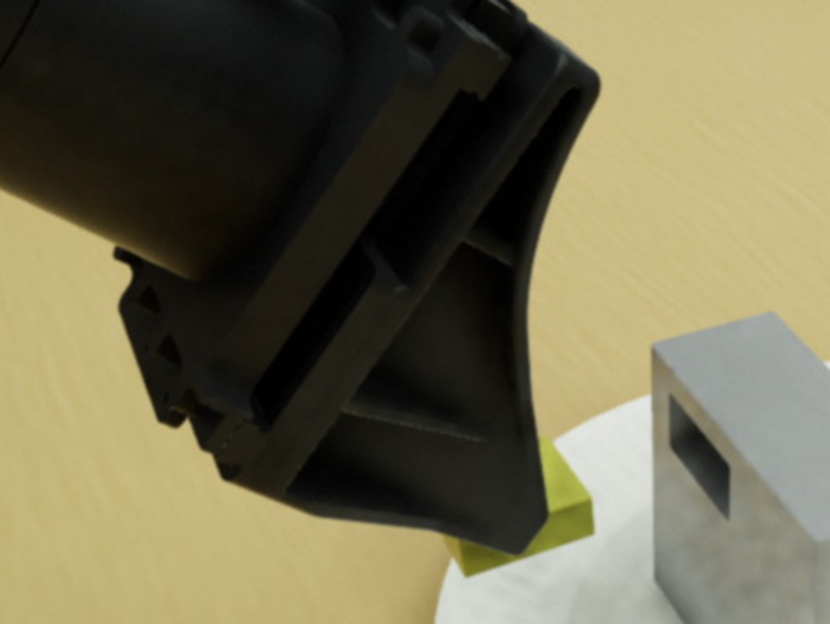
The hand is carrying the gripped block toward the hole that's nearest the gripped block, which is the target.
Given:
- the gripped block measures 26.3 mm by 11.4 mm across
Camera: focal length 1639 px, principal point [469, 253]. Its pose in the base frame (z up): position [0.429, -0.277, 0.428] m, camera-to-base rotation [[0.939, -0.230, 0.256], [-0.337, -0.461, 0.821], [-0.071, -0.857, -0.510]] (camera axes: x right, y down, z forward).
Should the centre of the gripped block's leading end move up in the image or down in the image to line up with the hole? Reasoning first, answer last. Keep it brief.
Leading end at [571, 483], hole at [698, 456]
Gap along the axis ≈ 32.2 mm
Pushed straight in, it lands at [697, 447]
Its miss has a component of 8.6 px up in the image
Scale that way ≈ 4.29 px/mm
Offset = 8.6 / 4.29 = 2.0 mm
So: Down

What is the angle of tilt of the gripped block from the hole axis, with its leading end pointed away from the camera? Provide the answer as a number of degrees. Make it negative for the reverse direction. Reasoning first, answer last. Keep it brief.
If it were straight, the gripped block would be seen about 74° from end-on
It's seen about 74° from end-on
Its tail end leans 74 - 74 = 0°
So: 0

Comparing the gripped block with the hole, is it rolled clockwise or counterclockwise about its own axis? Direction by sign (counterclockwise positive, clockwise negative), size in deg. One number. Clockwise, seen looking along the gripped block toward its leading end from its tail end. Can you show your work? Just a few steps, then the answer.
Across its leading end, its midline runs from [569, 464] to [573, 503]
Matched to the hole, that would run from [569, 464] to [573, 502]
So it's rolled about 2° counterclockwise
So: +2

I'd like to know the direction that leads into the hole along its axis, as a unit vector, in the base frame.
[1.00, 0.00, 0.00]

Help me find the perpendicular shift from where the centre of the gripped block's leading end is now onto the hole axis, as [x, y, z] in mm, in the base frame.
[0.0, -0.7, -2.0]

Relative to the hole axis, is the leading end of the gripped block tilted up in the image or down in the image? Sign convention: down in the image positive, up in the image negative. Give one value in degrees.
-2

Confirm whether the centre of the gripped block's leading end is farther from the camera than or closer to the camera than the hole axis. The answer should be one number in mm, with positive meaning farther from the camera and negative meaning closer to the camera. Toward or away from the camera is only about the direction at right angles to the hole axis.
-0.8

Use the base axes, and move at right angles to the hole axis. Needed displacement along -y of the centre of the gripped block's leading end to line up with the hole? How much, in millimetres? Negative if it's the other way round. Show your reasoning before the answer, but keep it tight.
Move down in the image ≈ 2.0 mm, along [0.00, -0.66, -0.76]
Move farther from the camera ≈ 0.8 mm, along [0.00, 0.76, -0.66]
y: 2.0 × -0.66 + 0.8 × 0.76 = -0.7 mm
So: +0.7

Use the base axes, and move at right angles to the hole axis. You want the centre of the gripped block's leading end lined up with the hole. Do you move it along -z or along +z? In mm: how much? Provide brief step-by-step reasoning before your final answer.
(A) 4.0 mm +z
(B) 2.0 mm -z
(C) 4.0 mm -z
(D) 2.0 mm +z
Move down in the image ≈ 2.0 mm, along [0.00, -0.66, -0.76]
Move farther from the camera ≈ 0.8 mm, along [0.00, 0.76, -0.66]
z: 2.0 × -0.76 + 0.8 × -0.66 = -2.0 mm
So: B

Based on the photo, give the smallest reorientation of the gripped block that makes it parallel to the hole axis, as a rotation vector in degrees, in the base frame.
[0, 2, -1]
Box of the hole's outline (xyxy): [669, 391, 730, 523]
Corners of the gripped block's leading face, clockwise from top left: [547, 433], [593, 496], [596, 535], [551, 471]
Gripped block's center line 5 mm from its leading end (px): [551, 490]
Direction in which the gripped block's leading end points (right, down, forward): [0.93, -0.26, 0.25]
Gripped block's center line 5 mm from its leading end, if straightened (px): [551, 489]
